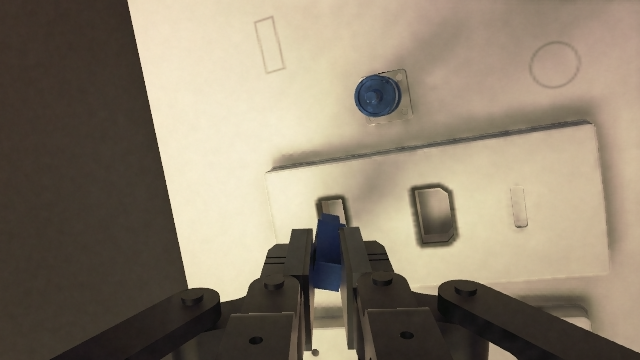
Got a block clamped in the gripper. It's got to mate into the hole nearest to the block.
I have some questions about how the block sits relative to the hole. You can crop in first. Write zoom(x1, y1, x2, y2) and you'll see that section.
zoom(230, 180, 380, 330)
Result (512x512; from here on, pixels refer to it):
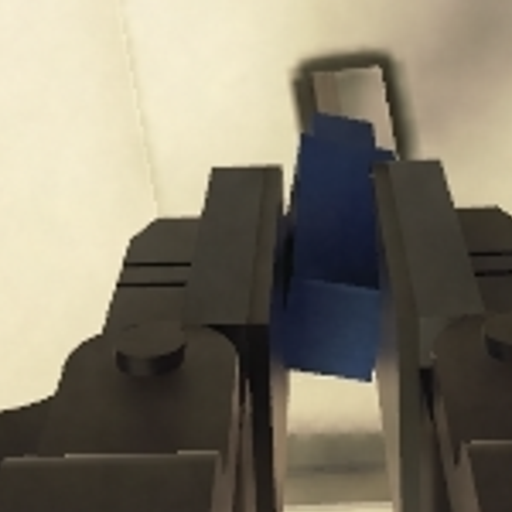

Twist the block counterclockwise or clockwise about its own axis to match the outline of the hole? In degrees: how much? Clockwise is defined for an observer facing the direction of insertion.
20° counterclockwise

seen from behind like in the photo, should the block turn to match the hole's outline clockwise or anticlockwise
anticlockwise

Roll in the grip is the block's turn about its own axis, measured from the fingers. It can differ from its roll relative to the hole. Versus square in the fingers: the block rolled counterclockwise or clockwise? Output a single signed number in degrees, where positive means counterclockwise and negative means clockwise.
-11

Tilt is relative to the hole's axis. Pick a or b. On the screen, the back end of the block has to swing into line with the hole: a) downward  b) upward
b

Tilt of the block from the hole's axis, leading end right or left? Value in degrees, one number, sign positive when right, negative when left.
-15

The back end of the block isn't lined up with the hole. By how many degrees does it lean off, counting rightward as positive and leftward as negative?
+15°

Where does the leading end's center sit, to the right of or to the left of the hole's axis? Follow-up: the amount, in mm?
0.0 mm

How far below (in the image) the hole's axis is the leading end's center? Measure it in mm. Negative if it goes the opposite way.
+0.3

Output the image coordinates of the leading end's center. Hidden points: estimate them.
(329, 193)

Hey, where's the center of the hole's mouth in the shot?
(359, 157)

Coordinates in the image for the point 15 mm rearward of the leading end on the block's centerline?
(331, 266)

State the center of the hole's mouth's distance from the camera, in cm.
18.1 cm

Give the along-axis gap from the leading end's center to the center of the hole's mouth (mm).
13.3

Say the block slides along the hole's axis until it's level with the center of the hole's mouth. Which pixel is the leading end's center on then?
(359, 160)
